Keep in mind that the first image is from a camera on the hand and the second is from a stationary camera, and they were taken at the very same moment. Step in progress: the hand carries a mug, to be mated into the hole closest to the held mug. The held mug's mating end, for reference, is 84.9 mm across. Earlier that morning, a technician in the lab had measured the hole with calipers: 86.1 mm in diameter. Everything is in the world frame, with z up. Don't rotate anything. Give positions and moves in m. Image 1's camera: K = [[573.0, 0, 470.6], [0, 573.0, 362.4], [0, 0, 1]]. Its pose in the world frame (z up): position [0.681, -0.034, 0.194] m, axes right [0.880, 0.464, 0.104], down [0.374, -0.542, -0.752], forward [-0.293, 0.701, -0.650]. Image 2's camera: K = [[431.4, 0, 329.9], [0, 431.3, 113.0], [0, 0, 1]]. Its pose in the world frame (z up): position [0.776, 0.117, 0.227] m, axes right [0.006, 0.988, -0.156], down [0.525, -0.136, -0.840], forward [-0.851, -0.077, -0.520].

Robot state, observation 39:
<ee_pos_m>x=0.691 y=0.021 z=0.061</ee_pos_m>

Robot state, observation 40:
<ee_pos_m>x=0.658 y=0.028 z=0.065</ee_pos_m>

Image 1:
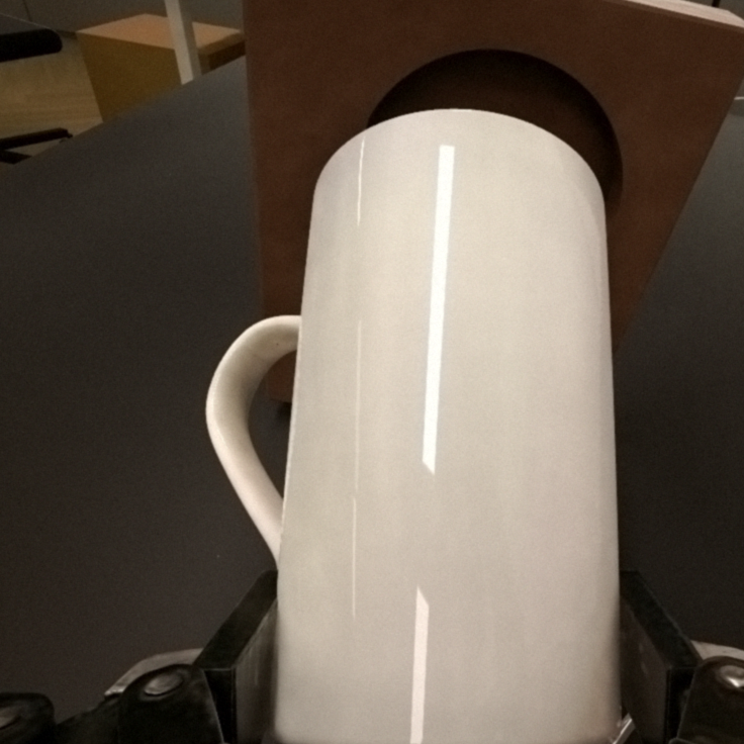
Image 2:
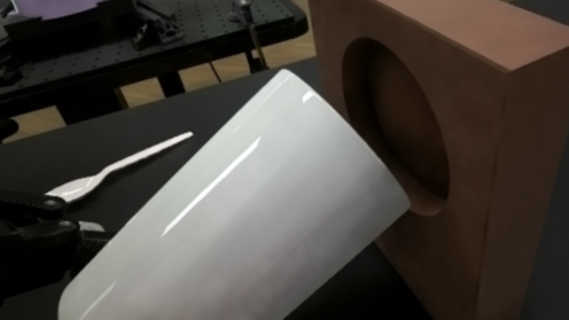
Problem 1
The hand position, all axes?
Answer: x=0.658 y=0.028 z=0.065
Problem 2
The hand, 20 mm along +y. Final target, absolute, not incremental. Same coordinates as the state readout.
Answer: x=0.658 y=0.048 z=0.065
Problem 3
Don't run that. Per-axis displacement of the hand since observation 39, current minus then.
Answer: x=-0.033 y=0.007 z=0.004
